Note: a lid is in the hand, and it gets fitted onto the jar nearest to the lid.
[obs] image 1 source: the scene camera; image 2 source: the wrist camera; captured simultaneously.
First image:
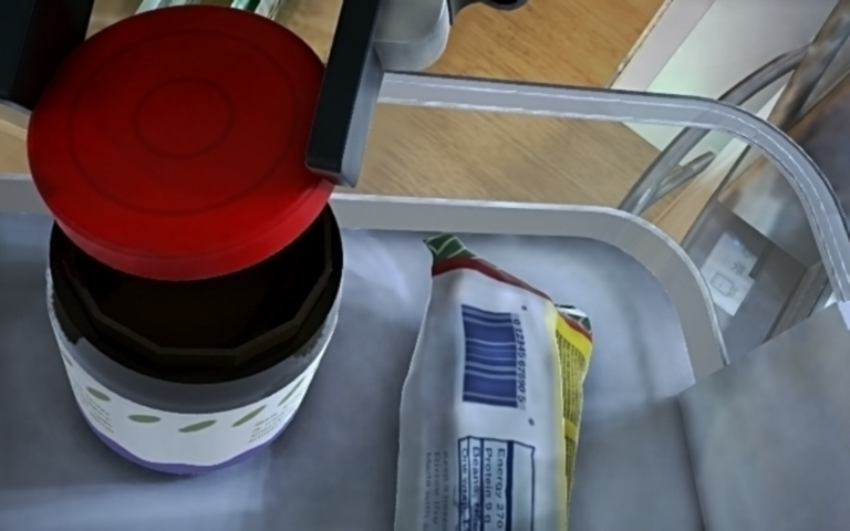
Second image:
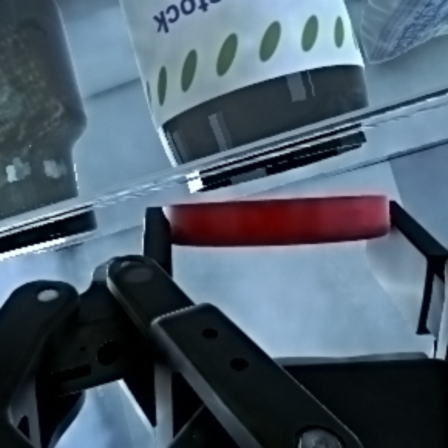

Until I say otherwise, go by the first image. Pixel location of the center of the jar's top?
(203, 233)
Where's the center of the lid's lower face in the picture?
(195, 148)
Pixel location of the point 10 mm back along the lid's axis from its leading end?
(185, 120)
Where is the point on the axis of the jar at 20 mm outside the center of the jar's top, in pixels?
(204, 186)
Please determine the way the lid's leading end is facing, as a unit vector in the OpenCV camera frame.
[-0.03, 0.45, 0.89]
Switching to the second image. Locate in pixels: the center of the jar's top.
(277, 169)
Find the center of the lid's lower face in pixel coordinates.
(272, 200)
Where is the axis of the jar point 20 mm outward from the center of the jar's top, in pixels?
(295, 230)
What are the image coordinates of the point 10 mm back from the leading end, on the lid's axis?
(274, 234)
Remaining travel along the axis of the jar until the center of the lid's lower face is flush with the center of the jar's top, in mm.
8.9 mm
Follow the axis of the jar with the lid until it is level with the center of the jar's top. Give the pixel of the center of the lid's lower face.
(263, 170)
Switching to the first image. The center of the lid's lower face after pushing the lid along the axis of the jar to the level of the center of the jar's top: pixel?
(194, 169)
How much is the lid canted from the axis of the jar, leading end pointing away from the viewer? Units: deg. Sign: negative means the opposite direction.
-2
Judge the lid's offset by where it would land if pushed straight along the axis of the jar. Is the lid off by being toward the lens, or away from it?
Away from the lens, 16.0 mm.
